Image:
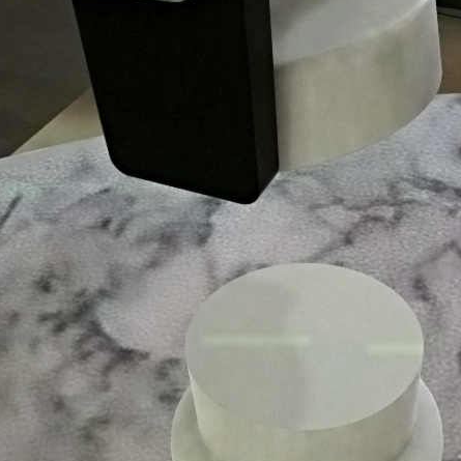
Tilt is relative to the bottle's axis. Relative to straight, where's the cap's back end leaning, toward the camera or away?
It's leaning away from the camera.
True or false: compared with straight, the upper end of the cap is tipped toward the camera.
False
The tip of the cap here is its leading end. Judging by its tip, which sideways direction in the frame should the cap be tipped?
Left
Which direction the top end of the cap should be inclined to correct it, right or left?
It should be inclined to the right.
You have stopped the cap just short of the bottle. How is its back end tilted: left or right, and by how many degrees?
Left, 9°
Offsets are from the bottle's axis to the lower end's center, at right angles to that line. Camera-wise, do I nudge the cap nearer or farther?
nearer
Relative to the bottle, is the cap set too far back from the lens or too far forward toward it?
Too far back from the lens, 16.2 mm.
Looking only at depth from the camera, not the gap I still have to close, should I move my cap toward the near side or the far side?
Toward the near side.
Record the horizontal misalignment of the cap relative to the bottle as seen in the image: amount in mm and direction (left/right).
1.7 mm left
